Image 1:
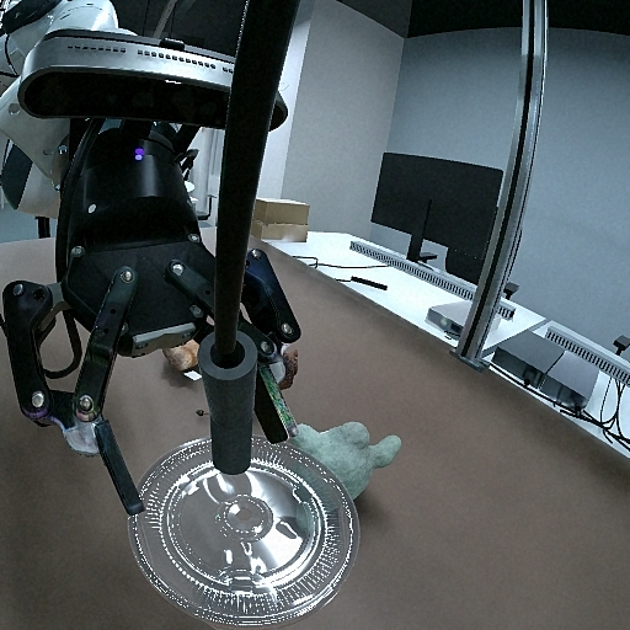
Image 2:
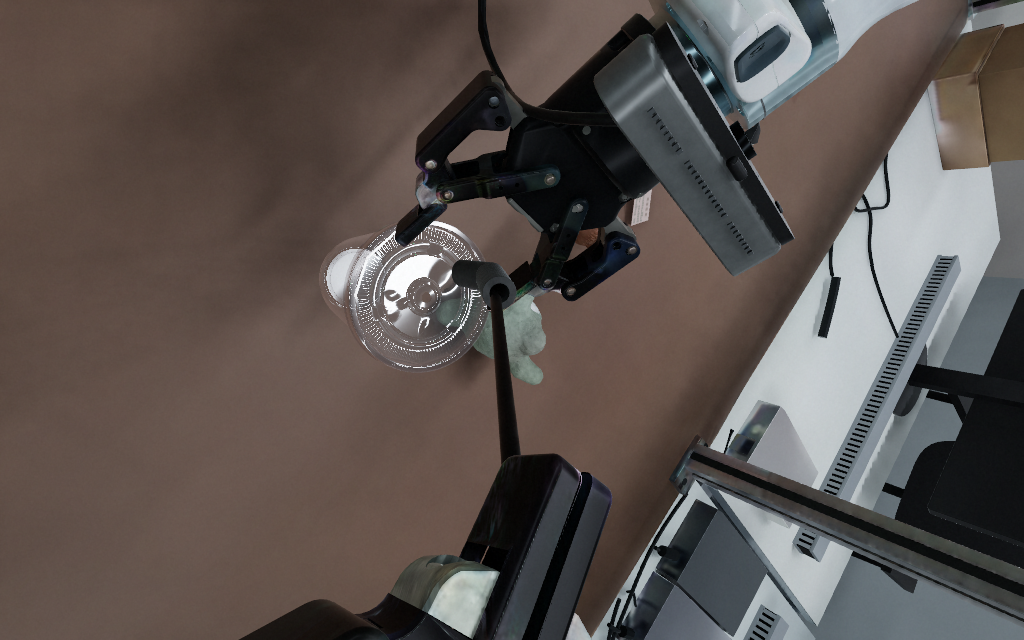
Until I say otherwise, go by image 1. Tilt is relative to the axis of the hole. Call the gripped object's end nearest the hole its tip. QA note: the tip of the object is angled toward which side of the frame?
Left
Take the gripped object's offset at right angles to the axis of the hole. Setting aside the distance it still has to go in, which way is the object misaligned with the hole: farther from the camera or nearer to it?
Nearer
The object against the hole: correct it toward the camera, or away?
away
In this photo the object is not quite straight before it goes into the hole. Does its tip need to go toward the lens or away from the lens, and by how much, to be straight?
Toward the lens, 7°
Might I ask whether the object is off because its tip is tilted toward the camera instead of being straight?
No
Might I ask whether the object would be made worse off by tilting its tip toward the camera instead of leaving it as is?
No
